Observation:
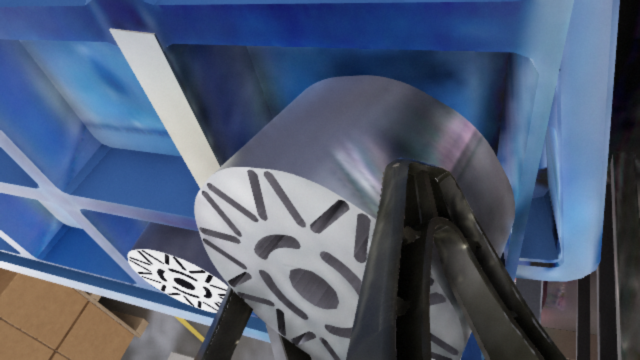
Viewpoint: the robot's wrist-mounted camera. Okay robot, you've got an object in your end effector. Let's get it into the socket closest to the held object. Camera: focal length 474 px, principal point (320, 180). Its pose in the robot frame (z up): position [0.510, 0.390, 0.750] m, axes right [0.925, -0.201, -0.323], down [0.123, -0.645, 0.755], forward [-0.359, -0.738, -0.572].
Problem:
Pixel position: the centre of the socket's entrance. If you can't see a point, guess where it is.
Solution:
(349, 171)

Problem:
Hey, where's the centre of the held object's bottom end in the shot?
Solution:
(384, 188)

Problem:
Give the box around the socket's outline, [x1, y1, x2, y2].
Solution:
[155, 42, 544, 275]

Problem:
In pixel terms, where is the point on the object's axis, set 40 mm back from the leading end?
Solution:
(314, 287)

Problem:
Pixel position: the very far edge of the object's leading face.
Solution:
(355, 252)

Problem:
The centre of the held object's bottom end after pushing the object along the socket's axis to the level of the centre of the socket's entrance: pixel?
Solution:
(394, 156)

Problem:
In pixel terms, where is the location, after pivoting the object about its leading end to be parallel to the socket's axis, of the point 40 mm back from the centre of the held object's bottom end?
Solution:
(344, 310)

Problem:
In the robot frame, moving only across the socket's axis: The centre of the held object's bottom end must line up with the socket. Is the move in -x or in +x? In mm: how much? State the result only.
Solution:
-x, 16.6 mm

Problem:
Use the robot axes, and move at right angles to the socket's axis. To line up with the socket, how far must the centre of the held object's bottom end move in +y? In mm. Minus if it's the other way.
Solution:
-10.1

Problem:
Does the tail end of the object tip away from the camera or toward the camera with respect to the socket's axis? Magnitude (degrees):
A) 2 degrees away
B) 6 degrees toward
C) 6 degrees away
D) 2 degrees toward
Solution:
B

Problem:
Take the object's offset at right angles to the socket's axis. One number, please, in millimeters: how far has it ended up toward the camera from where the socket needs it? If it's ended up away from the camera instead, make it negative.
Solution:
+15.1 mm

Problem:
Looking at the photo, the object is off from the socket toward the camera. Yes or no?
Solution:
Yes

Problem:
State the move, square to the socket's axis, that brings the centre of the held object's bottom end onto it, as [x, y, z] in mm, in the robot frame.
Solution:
[-16.6, -10.1, 0.0]

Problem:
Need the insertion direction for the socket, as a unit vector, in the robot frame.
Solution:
[0.00, 0.00, -1.00]

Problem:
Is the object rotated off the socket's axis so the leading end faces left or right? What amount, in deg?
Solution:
Right, 13 degrees

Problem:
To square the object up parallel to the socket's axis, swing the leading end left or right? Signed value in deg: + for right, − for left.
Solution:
-13

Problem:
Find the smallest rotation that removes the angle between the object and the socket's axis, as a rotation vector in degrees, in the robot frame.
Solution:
[10, 10, 0]

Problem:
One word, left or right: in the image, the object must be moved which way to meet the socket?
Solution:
left

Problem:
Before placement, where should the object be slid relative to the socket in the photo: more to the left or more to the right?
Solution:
It should be slid more to the left.

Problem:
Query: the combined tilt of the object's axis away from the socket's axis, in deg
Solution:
14 degrees
